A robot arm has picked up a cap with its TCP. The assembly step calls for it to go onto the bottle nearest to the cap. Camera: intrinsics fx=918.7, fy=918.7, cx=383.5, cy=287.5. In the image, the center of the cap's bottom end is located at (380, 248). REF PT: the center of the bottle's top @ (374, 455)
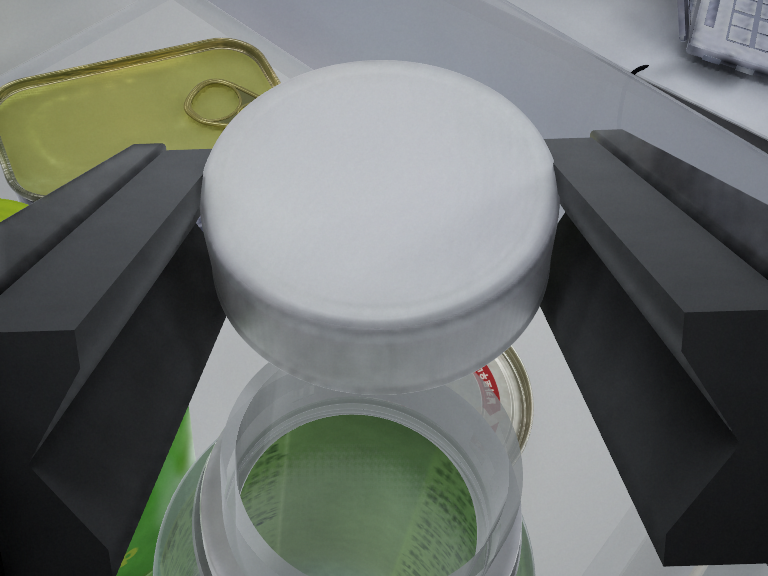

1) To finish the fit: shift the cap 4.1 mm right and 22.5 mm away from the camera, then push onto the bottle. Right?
No. That move goes the wrong way. Tilt the cap's tail end 7° right and 3° away from the camera, pivoting on its leading end. Shift the cap 4.1 mm right and 22.5 mm towards the camera. Then guide it straight on.
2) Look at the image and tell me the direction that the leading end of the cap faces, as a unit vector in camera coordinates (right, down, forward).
[0.01, 0.58, 0.81]
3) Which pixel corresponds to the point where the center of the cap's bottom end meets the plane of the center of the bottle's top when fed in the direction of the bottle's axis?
(372, 293)
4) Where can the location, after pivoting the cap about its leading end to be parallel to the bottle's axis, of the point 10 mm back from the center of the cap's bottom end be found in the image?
(391, 192)
